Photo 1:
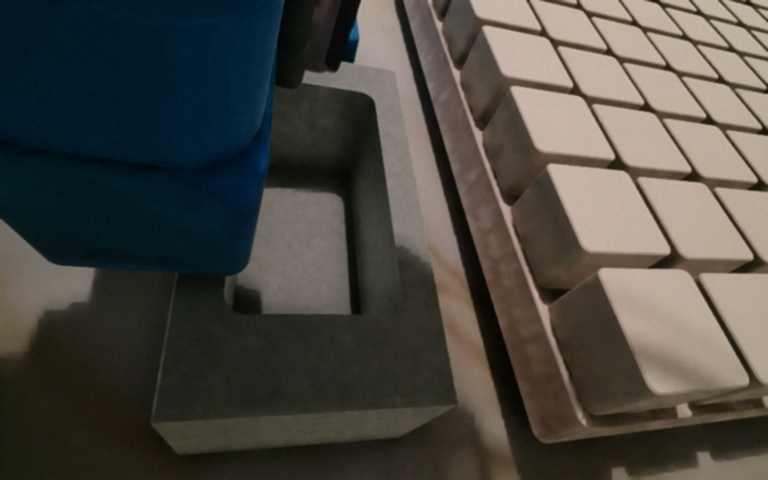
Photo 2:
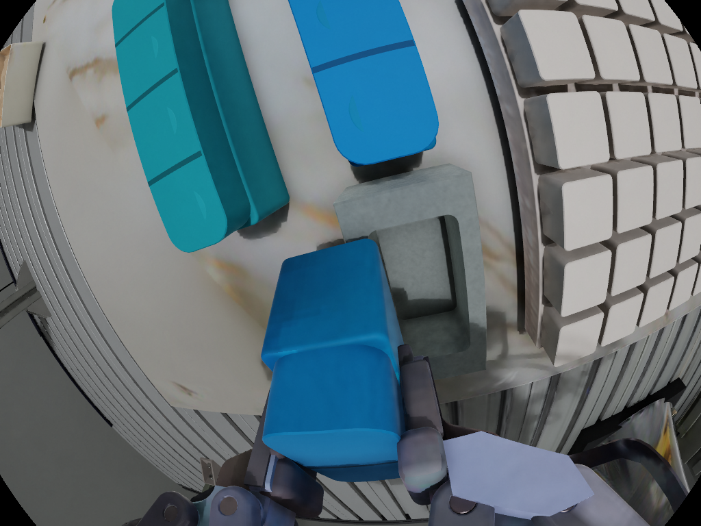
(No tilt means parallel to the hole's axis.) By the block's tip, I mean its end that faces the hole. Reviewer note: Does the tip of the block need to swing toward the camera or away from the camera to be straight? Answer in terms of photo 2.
The tip needs to swing 12° away from the camera.
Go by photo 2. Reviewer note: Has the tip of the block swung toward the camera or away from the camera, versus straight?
The tip has swung 12° toward the camera.
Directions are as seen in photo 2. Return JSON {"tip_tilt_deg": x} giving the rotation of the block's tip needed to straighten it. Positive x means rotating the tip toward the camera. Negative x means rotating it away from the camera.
{"tip_tilt_deg": -12}
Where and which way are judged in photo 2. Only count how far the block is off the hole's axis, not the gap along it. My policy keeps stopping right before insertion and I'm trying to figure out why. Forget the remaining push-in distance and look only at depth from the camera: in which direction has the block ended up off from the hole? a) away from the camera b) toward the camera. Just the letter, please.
a
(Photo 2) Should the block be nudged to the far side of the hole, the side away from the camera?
No
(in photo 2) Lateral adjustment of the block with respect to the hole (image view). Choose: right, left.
Right
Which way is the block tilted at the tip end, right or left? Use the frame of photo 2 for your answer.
Left
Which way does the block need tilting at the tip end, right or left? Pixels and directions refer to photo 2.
Right
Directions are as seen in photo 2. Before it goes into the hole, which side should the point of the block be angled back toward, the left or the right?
It should be angled back toward the right.
